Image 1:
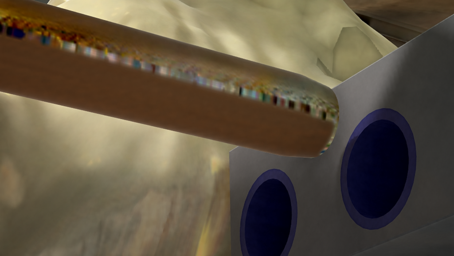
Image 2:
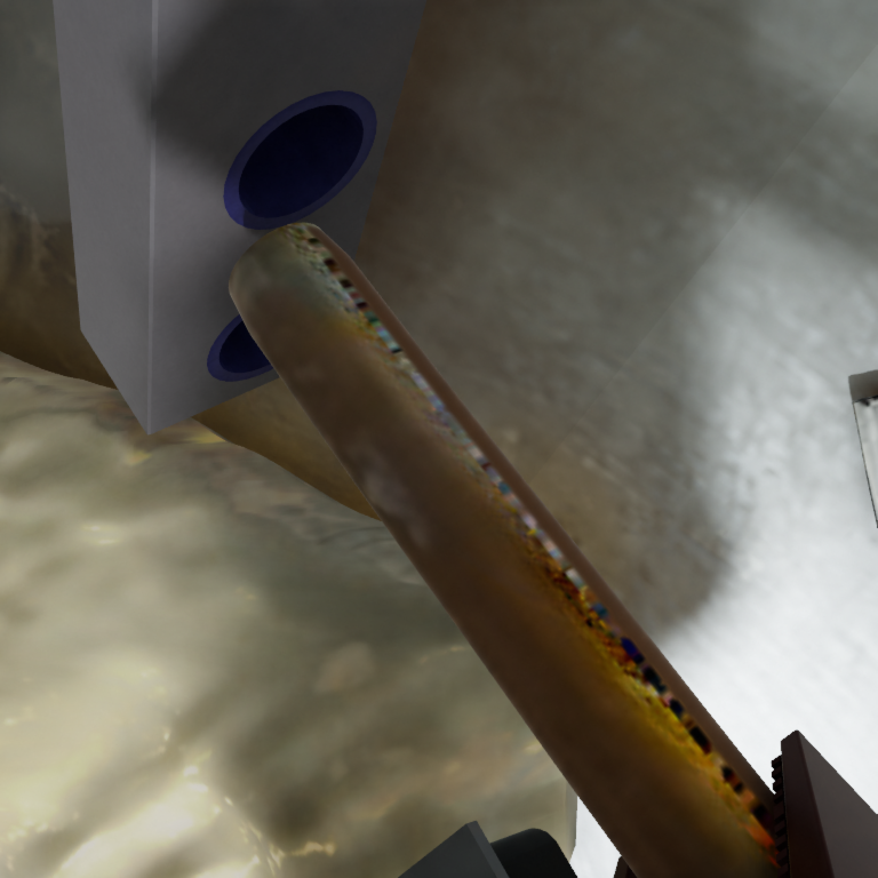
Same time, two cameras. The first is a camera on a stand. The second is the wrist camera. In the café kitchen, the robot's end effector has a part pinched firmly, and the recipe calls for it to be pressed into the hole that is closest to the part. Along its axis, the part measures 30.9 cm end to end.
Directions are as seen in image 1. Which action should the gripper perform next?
Tilt the part's rear end 3° to the far side, pivoting on its leading end. Shift the part 11 mm toward the bottom of the picture and 14 mm to the near side. Then slide it straight in.
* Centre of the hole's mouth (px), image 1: (376, 169)
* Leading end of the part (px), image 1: (320, 123)
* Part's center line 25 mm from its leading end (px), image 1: (257, 108)
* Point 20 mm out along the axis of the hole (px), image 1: (325, 159)
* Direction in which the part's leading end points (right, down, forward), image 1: [0.84, 0.19, 0.51]
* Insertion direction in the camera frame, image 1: [0.86, 0.17, 0.47]
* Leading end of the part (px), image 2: (273, 259)
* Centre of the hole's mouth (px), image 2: (302, 163)
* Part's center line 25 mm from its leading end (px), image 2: (335, 339)
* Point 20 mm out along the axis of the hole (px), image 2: (351, 226)
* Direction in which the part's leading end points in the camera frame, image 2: [-0.58, -0.75, 0.33]
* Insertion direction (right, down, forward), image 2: [-0.57, -0.77, 0.28]
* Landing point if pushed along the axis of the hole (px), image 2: (237, 210)
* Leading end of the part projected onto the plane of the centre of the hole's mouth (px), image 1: (358, 131)

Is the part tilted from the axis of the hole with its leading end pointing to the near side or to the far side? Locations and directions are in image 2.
Far side

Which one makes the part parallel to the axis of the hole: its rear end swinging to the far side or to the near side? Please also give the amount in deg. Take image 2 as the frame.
Far side, 3°
